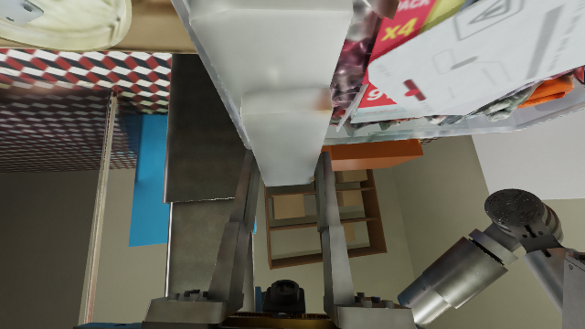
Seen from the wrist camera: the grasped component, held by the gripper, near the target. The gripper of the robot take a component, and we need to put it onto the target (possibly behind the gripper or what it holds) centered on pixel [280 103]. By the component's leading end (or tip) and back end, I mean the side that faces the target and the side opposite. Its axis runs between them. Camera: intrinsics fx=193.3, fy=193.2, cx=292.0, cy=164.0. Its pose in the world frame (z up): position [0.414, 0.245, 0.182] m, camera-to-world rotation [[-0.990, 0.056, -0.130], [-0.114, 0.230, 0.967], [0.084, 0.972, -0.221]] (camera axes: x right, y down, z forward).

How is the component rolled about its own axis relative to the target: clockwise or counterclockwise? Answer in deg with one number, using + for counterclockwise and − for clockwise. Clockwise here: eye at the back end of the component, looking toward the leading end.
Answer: -1
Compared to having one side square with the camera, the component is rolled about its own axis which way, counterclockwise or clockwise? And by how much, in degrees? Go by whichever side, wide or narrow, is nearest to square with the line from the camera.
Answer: clockwise, 2°
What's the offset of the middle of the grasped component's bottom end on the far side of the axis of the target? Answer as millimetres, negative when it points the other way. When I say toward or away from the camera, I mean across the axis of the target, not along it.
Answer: 30.1
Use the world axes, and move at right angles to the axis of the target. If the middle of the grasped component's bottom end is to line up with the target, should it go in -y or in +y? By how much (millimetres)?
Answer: -y, 29.7 mm
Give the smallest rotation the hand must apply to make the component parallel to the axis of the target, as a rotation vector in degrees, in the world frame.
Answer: [-12, -2, 0]
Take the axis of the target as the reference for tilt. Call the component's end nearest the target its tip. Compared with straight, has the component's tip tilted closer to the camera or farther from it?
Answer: Farther from the camera.
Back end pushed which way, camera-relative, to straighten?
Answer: Away from the camera.
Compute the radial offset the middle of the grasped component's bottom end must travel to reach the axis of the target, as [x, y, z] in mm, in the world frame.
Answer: [5.1, -29.7, 0.0]
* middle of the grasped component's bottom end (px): (287, 145)
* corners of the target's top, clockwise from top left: (180, 12), (360, 2), (315, 135), (251, 139)
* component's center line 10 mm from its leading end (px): (288, 160)
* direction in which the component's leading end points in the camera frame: [-0.07, -0.91, 0.42]
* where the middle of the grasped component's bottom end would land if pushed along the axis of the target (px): (286, 129)
